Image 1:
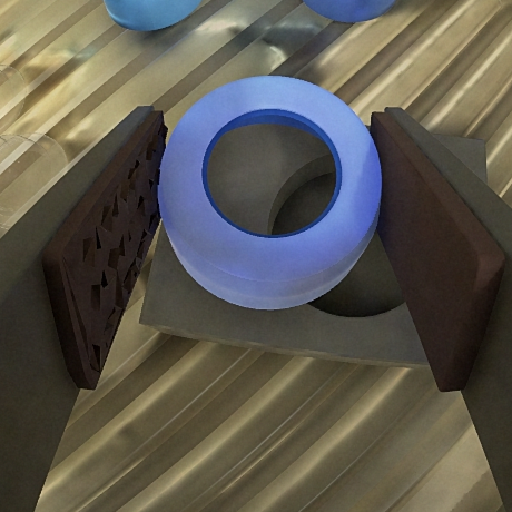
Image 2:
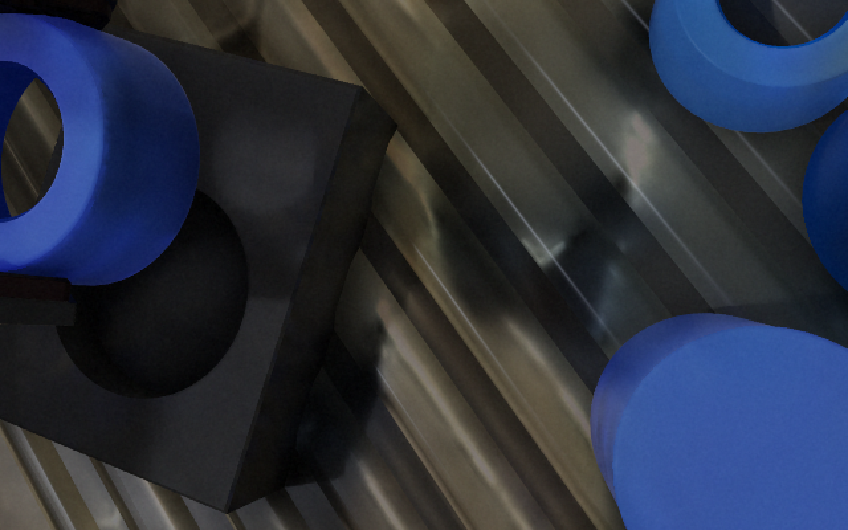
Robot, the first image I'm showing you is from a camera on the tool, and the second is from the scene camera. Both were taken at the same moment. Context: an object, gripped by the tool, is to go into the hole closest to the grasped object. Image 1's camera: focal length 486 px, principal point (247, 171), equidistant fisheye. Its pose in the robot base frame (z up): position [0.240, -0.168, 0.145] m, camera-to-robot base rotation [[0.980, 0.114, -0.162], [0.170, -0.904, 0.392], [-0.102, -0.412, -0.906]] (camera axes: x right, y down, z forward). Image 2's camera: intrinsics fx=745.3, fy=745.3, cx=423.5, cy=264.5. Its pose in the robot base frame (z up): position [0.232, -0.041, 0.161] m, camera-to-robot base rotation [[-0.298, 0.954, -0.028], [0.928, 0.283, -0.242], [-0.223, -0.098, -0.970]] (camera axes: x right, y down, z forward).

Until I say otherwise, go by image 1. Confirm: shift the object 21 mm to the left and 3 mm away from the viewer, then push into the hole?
No. That move goes the wrong way. Tilt the object's rear end 6 degrees to the left, pivoting on its leading end. Move the object 21 mm to the right and 3 mm away from the viewer. Then slide it straight in.
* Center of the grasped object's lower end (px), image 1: (268, 206)
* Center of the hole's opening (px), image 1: (355, 230)
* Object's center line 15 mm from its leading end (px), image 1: (270, 181)
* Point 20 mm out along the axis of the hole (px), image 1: (364, 202)
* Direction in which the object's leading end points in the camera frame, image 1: [0.01, 0.38, 0.93]
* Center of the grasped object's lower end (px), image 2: (92, 161)
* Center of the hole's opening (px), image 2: (146, 286)
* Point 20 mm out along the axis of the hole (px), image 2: (81, 279)
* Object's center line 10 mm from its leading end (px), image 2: (50, 152)
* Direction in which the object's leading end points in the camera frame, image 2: [0.27, 0.01, 0.96]
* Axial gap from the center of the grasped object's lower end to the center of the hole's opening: 21 mm
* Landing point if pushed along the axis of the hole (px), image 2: (160, 185)
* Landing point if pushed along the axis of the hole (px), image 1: (273, 235)
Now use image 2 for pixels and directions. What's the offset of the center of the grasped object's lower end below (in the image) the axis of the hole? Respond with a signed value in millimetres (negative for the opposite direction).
-21
